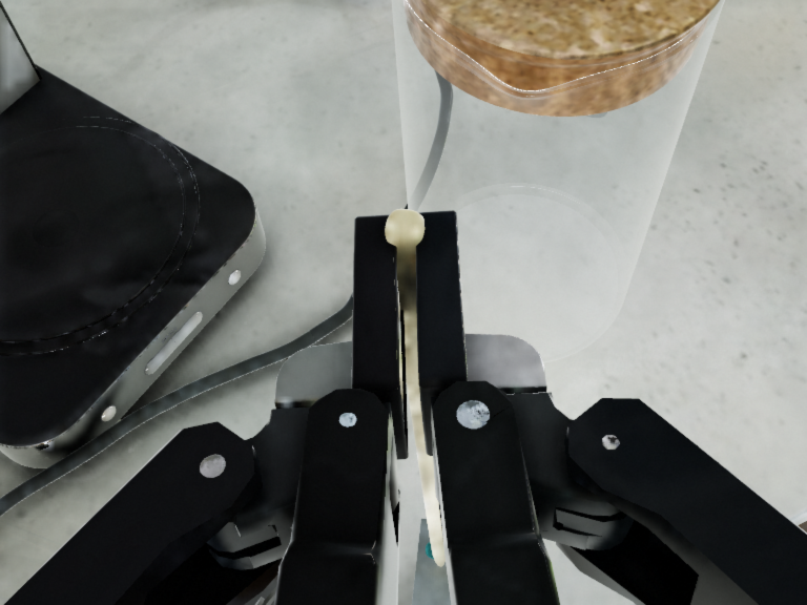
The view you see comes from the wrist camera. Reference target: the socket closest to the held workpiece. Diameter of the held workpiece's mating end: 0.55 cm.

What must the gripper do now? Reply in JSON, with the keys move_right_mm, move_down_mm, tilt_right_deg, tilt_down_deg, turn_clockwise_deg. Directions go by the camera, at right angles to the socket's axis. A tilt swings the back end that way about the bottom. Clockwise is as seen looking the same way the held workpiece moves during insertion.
{"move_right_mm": -2.3, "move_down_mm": -6.1, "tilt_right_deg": 1, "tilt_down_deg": 0, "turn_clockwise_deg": 0}
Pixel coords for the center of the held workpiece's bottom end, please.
(440, 563)
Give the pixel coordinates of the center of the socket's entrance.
(434, 549)
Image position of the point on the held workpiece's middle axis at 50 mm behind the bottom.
(436, 525)
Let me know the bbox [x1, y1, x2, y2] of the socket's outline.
[426, 541, 442, 558]
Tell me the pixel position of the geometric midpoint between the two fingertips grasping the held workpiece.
(407, 251)
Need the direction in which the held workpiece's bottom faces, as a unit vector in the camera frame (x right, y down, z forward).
[0.06, 0.50, 0.86]
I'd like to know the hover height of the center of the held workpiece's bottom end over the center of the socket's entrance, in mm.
3.0 mm
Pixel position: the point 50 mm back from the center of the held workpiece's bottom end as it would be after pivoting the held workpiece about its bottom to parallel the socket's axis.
(439, 524)
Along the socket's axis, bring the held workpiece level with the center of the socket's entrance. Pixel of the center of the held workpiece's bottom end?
(440, 565)
